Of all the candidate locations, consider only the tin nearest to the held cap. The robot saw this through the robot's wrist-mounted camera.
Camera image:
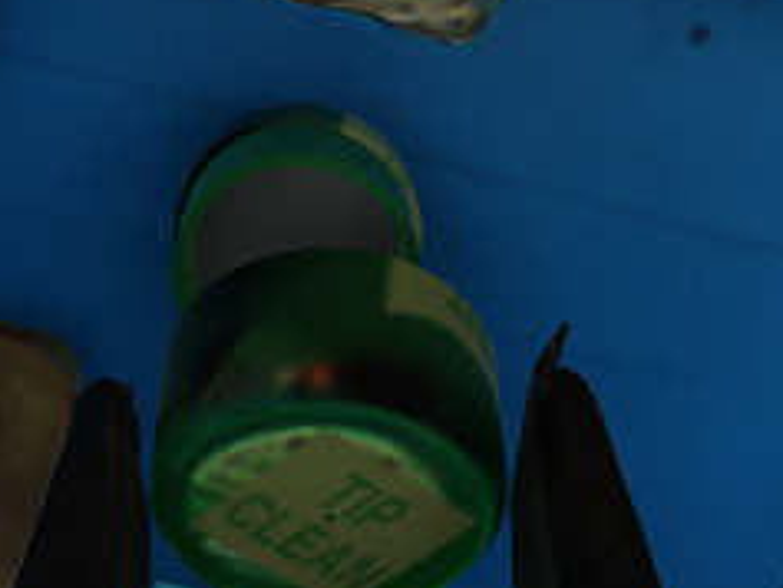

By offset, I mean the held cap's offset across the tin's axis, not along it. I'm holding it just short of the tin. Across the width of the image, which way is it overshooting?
To the right.
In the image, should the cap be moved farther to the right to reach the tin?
No
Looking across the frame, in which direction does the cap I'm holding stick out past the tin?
To the right.
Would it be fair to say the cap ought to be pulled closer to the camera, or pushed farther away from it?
pulled
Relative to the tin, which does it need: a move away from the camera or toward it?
toward
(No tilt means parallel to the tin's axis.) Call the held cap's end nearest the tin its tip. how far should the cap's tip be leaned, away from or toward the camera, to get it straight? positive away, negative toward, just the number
+20°
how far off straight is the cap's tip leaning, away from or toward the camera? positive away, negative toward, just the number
-20°
